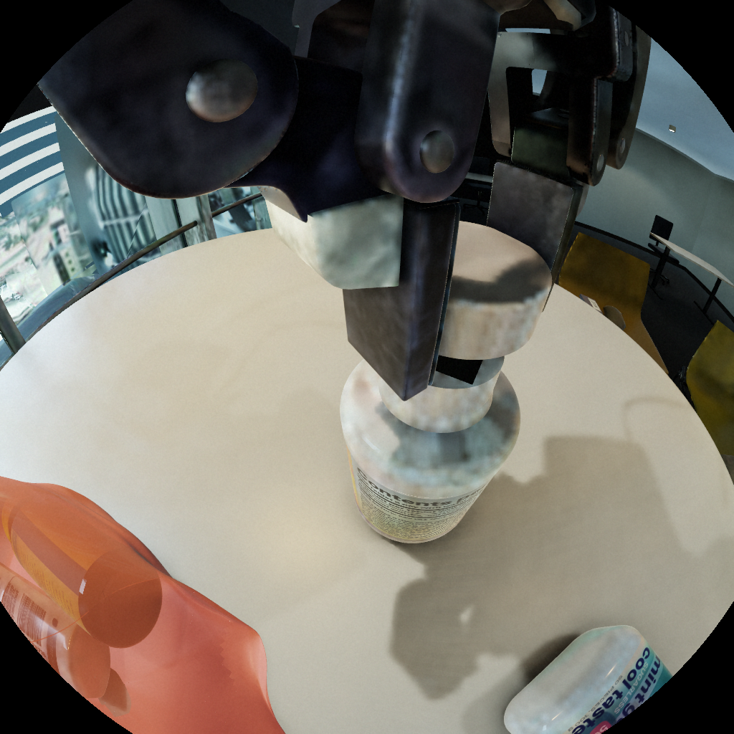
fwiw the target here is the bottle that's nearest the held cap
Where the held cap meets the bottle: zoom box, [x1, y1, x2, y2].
[340, 210, 640, 510]
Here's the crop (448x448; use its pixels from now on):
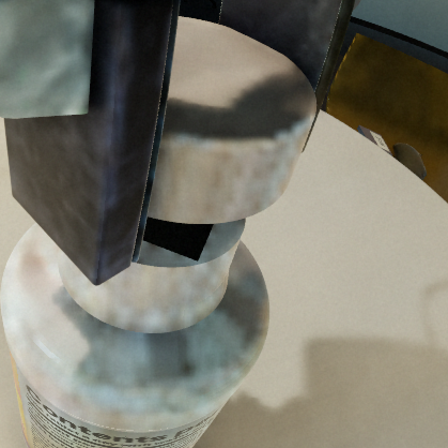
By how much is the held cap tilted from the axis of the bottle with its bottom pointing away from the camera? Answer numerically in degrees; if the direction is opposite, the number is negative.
5
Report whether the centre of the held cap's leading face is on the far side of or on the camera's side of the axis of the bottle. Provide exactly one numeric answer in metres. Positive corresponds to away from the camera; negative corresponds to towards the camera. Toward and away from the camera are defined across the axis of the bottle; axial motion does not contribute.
0.004
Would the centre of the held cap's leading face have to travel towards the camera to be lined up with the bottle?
yes
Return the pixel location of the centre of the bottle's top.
(156, 197)
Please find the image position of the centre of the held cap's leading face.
(175, 133)
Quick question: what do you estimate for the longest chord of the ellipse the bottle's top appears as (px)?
184 px
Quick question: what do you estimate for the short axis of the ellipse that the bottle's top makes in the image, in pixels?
117 px
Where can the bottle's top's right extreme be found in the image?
(246, 216)
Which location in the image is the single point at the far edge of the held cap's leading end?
(182, 77)
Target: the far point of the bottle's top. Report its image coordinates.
(165, 148)
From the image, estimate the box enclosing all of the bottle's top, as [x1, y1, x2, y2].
[63, 146, 245, 267]
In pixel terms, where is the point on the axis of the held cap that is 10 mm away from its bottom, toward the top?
(183, 78)
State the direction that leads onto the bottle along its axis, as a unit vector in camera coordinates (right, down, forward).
[0.03, 0.72, 0.69]
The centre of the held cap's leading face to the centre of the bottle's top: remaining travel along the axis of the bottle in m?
0.010 m
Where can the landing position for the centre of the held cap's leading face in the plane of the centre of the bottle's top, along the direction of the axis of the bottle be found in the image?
(166, 184)
